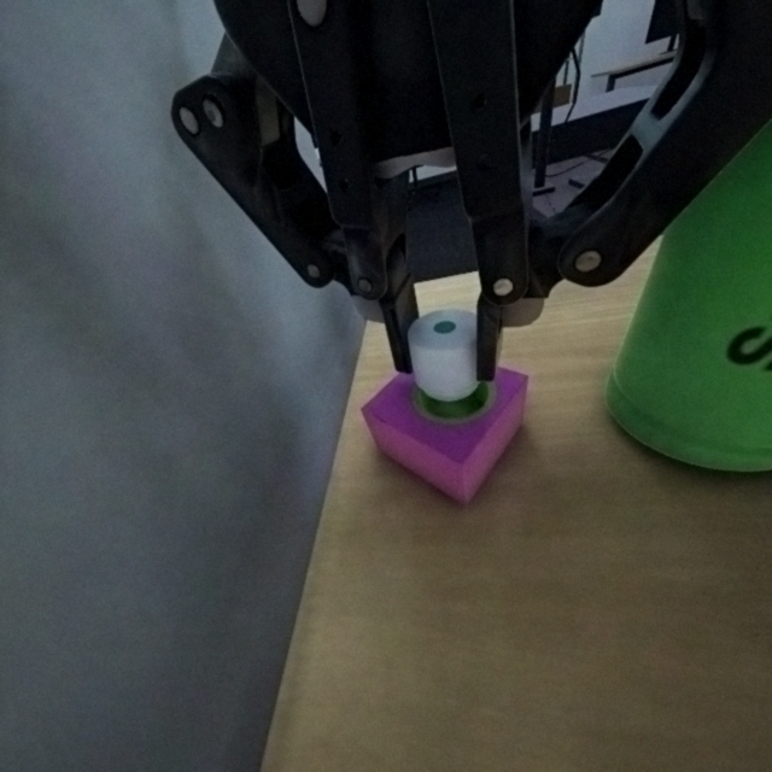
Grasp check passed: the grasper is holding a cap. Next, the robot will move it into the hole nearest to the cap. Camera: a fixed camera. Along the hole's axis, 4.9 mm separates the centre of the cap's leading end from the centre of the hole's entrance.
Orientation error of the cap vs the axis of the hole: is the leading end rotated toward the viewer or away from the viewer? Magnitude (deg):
0°
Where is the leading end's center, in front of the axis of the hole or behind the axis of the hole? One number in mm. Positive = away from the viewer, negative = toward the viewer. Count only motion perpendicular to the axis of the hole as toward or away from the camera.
+2.1
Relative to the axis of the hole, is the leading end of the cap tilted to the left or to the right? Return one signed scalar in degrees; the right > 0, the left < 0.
-1
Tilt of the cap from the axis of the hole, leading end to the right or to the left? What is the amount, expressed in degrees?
left, 1°
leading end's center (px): (449, 380)
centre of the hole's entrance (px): (452, 391)
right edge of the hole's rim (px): (488, 387)
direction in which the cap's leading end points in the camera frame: [0.21, 0.72, 0.66]
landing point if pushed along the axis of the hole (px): (450, 388)
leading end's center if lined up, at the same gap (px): (451, 383)
